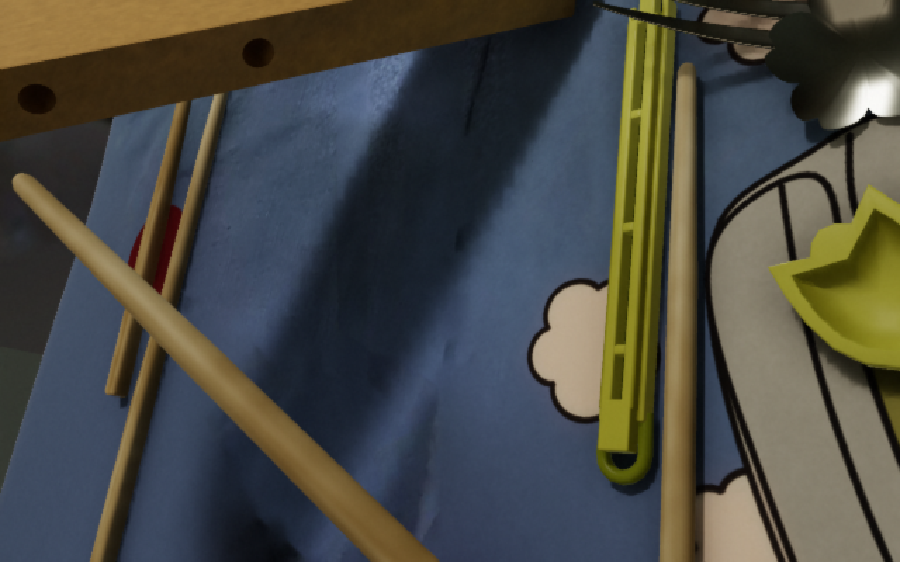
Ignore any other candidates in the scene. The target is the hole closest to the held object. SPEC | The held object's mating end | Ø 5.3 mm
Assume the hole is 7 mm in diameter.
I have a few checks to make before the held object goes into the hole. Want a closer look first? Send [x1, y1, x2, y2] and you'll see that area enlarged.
[0, 0, 310, 310]
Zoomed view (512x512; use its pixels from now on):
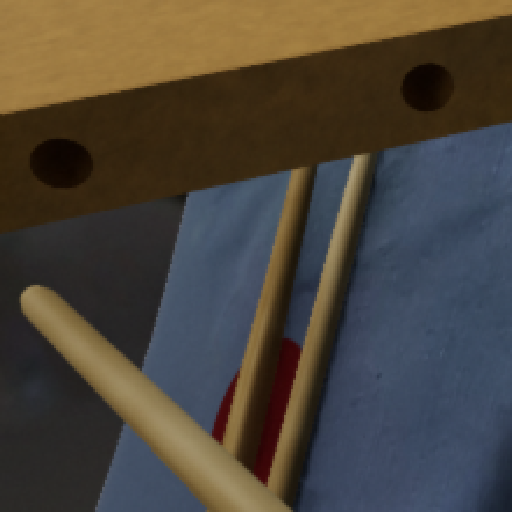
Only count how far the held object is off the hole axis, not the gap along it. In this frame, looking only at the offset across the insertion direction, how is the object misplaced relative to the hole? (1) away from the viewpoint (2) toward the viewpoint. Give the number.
2
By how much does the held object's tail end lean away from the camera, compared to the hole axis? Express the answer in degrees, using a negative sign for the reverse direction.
1
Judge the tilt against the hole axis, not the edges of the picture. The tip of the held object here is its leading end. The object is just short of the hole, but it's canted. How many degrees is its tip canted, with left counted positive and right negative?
+24°
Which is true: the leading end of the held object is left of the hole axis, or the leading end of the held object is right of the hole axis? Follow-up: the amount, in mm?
4.8 mm left
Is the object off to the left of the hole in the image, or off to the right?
It's off to the left.
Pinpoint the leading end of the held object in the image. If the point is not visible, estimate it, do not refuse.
[33, 297]
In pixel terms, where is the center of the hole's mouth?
[61, 163]
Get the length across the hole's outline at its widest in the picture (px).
64
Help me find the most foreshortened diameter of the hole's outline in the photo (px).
50
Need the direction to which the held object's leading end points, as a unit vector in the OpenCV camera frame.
[-0.73, -0.57, 0.38]
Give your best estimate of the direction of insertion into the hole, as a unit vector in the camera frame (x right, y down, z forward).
[-0.40, -0.66, 0.63]
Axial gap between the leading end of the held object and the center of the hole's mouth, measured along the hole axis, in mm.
30.8 mm
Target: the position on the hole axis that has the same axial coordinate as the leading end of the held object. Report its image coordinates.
[84, 311]
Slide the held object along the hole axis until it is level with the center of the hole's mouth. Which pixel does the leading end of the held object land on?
[15, 148]
